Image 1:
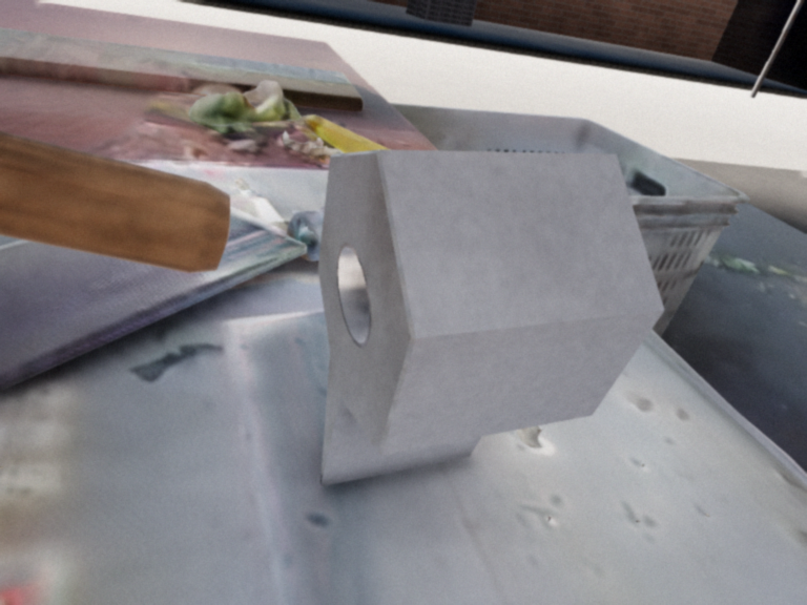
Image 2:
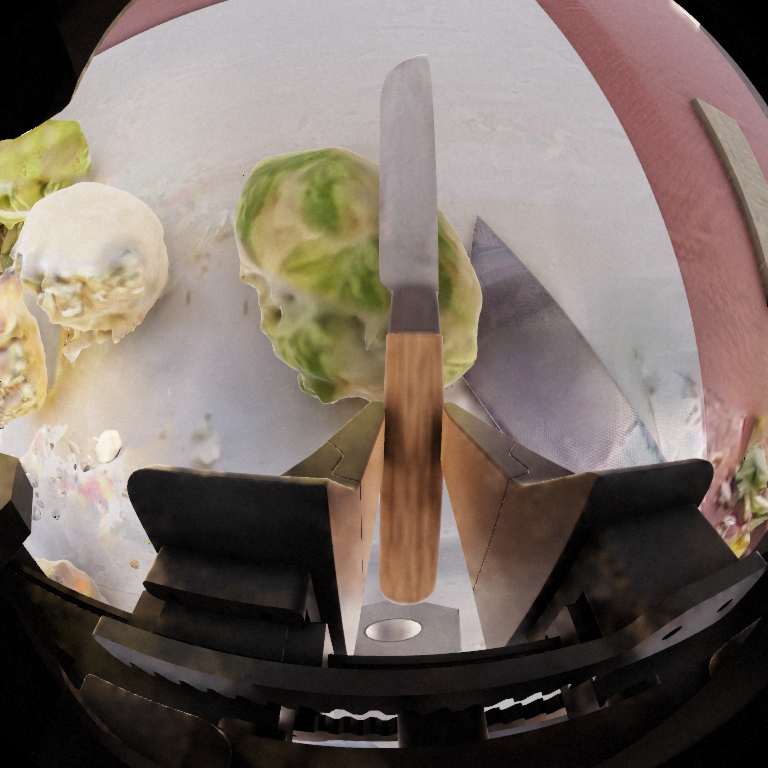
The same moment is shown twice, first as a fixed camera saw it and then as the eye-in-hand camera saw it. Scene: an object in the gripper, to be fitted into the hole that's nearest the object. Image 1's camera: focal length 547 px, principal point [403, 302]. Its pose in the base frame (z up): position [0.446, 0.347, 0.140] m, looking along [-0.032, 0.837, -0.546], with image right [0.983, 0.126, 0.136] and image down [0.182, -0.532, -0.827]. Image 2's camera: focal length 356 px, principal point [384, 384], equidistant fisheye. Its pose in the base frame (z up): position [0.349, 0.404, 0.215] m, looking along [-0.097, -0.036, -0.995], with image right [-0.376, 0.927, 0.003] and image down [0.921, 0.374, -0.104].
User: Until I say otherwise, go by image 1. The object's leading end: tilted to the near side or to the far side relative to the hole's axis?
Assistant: Far side

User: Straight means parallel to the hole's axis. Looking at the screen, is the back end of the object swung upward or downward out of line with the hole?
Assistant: upward

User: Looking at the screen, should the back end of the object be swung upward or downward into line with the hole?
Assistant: downward
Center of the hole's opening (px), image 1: [352, 294]
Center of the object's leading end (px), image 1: [227, 233]
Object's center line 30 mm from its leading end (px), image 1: [44, 192]
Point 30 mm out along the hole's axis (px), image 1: [199, 306]
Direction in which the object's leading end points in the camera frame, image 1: [0.89, 0.18, 0.41]
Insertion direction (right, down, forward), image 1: [0.93, -0.08, 0.35]
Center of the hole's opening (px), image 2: [393, 629]
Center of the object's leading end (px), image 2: [407, 595]
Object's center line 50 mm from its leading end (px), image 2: [411, 479]
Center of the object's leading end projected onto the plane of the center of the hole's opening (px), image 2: [411, 643]
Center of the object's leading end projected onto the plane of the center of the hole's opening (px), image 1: [348, 229]

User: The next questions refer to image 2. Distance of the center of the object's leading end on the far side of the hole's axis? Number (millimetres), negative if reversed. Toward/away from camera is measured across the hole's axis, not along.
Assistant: -11.7

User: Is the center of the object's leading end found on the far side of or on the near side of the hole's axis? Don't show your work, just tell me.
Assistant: Near side

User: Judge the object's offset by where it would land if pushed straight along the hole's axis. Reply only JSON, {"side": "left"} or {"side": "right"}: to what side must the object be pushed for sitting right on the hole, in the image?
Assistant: {"side": "left"}

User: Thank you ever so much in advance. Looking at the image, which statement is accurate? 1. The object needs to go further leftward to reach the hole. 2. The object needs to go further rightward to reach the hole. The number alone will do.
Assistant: 1

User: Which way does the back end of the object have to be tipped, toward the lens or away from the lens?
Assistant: Away from the lens
